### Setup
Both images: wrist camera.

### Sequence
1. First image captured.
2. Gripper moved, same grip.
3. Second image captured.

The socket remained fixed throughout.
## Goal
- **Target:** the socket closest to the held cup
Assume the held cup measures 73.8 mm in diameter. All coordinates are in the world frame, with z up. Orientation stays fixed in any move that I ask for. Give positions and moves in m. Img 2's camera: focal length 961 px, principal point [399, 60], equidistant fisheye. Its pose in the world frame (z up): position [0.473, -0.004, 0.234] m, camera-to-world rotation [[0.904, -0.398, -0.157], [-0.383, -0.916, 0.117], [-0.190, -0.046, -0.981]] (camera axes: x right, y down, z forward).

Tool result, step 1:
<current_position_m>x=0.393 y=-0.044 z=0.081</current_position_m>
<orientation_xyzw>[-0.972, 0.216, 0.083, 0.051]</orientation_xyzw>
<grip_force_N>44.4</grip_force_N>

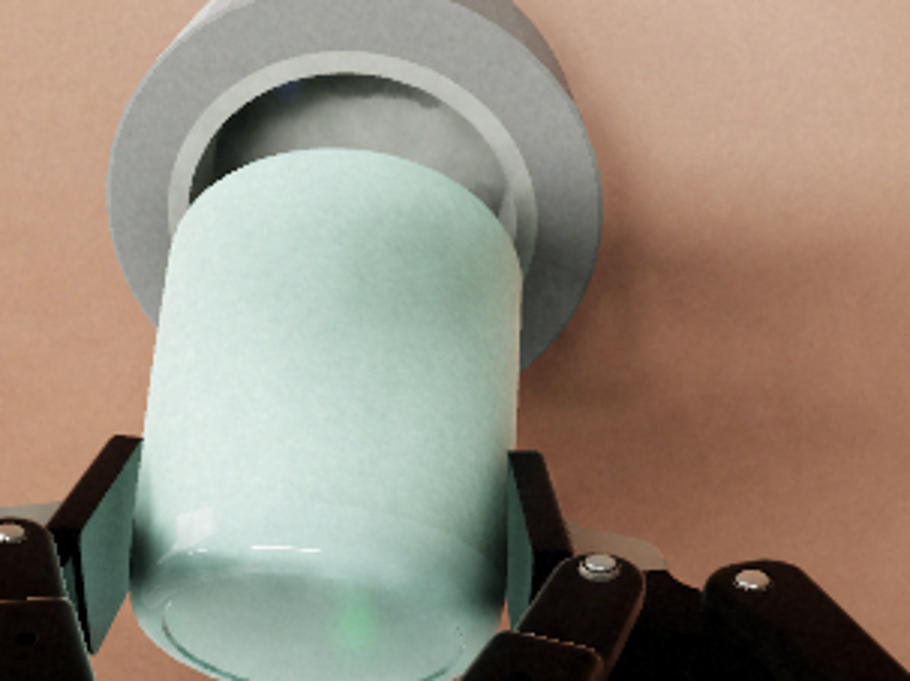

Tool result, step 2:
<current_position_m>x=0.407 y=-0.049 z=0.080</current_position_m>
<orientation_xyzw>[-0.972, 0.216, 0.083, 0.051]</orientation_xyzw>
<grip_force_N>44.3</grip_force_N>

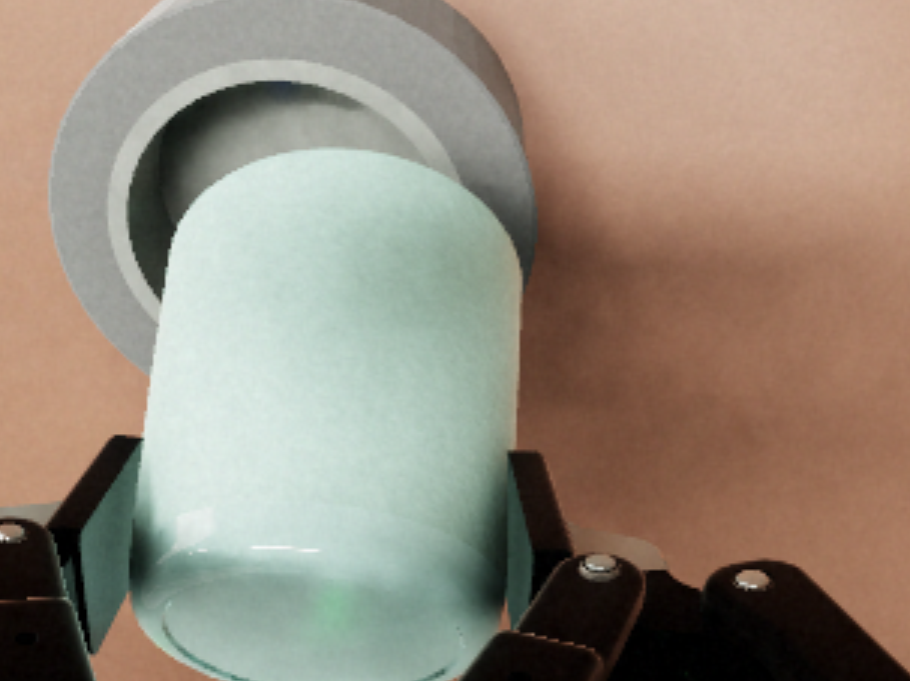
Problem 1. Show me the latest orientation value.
[-0.972, 0.216, 0.083, 0.051]

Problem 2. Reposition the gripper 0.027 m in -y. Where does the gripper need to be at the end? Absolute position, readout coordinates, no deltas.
x=0.407 y=-0.076 z=0.080
